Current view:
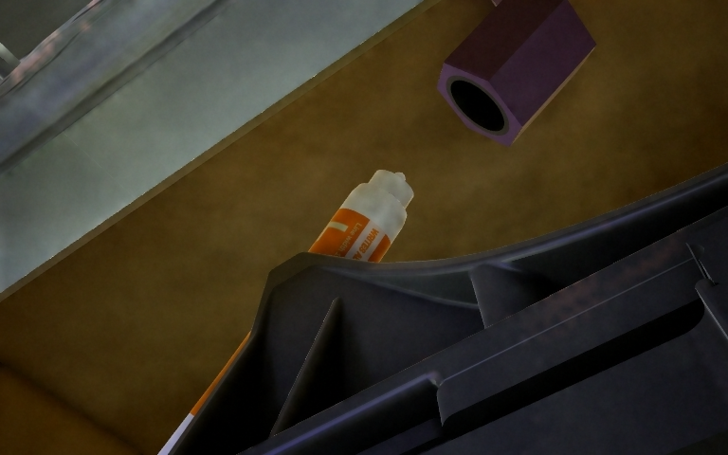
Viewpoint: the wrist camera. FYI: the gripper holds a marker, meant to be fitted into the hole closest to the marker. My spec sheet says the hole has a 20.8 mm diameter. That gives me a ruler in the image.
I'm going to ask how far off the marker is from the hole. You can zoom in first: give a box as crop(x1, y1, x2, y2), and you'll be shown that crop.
crop(270, 0, 570, 300)
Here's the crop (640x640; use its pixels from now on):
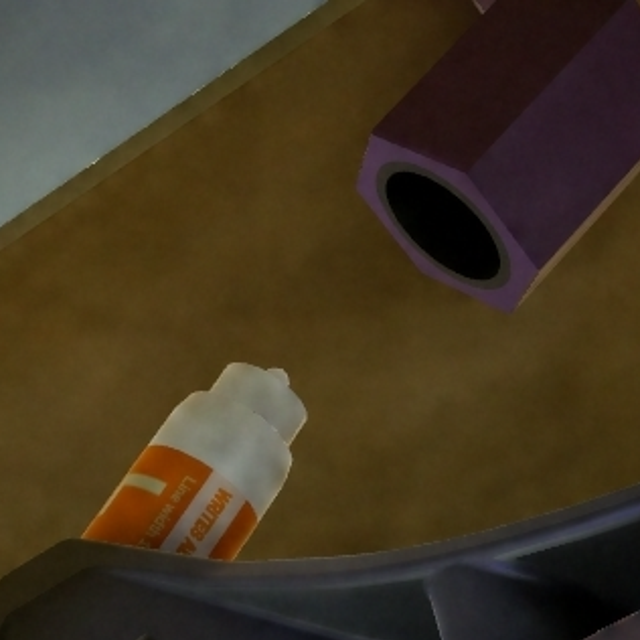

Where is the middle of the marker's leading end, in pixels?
(282, 371)

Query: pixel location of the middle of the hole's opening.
(441, 227)

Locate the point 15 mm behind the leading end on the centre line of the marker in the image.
(220, 458)

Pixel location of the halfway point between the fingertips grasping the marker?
(85, 602)

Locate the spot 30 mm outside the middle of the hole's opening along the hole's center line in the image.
(304, 374)

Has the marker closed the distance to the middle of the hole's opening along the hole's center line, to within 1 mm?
No

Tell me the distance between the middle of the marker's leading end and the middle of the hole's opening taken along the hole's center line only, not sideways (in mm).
35.1 mm

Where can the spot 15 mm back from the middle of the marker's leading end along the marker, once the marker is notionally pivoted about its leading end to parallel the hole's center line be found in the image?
(205, 453)

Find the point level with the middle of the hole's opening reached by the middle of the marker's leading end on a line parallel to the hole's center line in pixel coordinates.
(451, 189)

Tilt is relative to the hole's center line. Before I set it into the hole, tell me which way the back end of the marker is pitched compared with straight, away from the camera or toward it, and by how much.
Toward the camera by 9°

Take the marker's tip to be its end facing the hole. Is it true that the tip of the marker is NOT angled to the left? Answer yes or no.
no

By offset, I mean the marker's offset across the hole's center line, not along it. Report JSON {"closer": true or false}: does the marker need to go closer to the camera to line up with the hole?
{"closer": false}

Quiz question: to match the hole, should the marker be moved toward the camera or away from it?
Away from it
